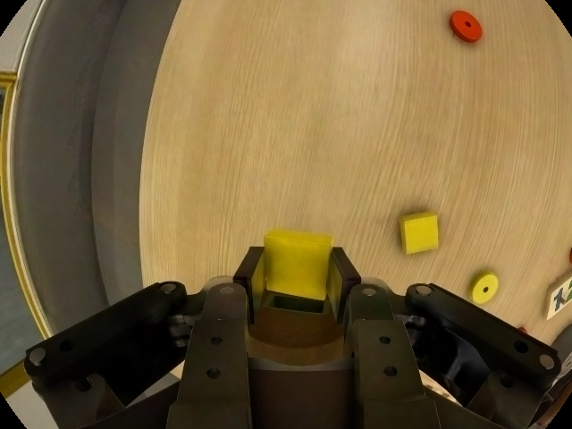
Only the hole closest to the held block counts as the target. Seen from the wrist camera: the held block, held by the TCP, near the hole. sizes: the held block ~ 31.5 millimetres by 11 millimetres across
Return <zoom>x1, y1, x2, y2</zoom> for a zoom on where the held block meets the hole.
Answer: <zoom>200, 230, 390, 420</zoom>
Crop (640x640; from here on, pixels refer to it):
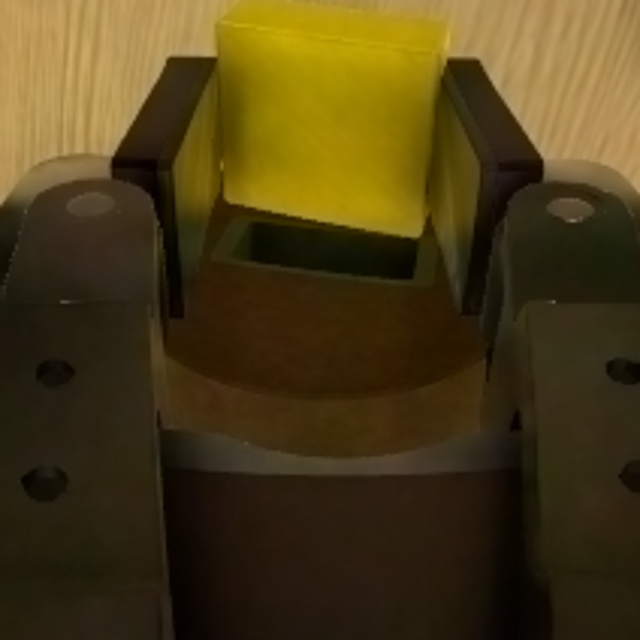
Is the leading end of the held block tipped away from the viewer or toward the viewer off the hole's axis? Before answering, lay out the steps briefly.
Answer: If it were straight, the held block would be seen about 59° from end-on
It's seen about 52° from end-on
Its tail end leans 59 - 52 = 7° toward the viewer, so its leading end points away from the viewer
=> away
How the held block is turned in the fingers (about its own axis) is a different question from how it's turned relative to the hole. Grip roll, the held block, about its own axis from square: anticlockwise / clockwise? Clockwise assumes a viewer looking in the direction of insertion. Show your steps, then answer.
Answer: Across its leading end, its midline runs from (234, 184) to (426, 220)
Square in the fingers, that would run from (227, 201) to (427, 202)
So it's rolled about 16° clockwise
=> clockwise
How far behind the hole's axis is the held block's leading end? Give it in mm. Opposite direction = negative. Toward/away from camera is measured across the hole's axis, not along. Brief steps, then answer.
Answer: Leading end at (328, 203), hole at (326, 250)
Gap along the axis ≈ 23.0 mm
Pushed straight in, it lands at (326, 314)
Its miss has a component of 63.9 px toward the viewer
Scale that way ≈ 3.21 px/mm
Offset = 63.9 / 3.21 = 19.9 mm
=> -19.9
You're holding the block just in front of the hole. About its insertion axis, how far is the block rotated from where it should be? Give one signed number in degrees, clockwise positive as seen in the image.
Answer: +4°
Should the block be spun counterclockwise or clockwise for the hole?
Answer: Counterclockwise
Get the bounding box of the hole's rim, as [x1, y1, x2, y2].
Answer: [229, 220, 420, 281]
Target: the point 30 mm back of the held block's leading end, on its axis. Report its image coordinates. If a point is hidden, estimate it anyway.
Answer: (332, 33)
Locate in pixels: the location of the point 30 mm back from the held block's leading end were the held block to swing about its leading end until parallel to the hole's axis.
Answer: (330, 23)
